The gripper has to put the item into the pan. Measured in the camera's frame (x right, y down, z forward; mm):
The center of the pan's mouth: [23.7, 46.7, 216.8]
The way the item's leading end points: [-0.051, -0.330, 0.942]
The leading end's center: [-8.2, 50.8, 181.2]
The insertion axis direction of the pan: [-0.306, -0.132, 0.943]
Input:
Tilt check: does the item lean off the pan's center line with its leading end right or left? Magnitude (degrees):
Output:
right, 15 deg
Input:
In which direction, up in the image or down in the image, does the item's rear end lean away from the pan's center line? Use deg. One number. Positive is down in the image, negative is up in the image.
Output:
11
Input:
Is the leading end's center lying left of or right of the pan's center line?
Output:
left
